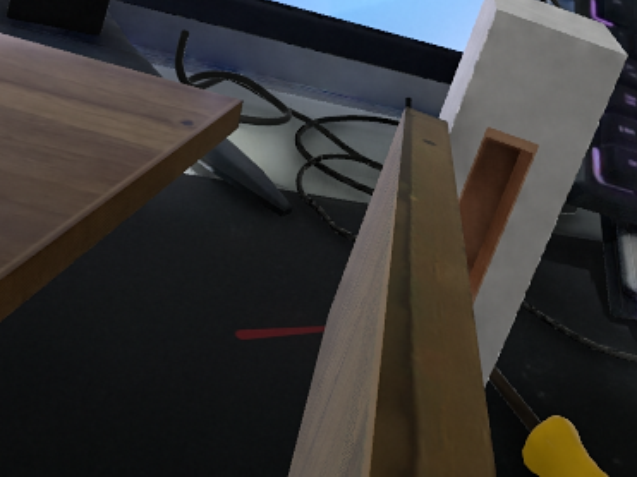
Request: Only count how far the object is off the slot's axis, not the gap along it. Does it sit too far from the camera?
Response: No.

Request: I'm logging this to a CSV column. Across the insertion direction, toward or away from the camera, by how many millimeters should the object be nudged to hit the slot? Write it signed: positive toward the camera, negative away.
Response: -13

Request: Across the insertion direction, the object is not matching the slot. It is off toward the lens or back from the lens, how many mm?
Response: Toward the lens, 13 mm.

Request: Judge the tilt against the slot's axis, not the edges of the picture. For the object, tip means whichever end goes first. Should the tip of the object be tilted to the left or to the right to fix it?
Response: The tip should be tilted to the right.

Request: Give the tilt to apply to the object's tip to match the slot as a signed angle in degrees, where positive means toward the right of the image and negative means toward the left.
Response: +2°

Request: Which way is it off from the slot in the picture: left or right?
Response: Left

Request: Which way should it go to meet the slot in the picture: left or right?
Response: Right

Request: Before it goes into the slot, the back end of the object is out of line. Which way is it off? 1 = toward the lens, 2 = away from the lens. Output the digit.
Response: 1

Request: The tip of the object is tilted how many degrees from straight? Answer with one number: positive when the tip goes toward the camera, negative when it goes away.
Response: -8°
